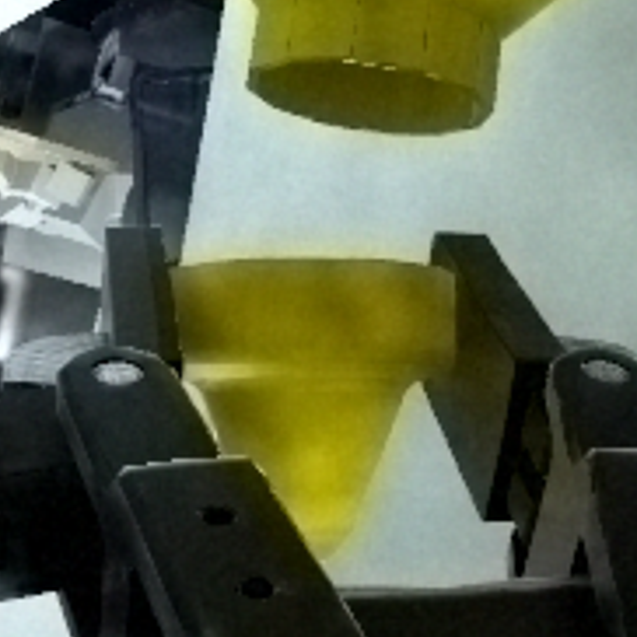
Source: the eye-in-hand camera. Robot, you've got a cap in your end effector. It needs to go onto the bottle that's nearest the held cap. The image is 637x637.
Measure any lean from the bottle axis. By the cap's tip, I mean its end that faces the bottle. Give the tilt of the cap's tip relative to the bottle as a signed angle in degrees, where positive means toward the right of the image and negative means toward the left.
-8.8°
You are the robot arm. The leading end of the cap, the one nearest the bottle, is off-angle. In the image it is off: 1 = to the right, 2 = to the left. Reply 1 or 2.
2
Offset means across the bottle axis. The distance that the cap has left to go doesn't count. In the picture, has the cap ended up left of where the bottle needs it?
Yes
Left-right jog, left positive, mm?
-5 mm
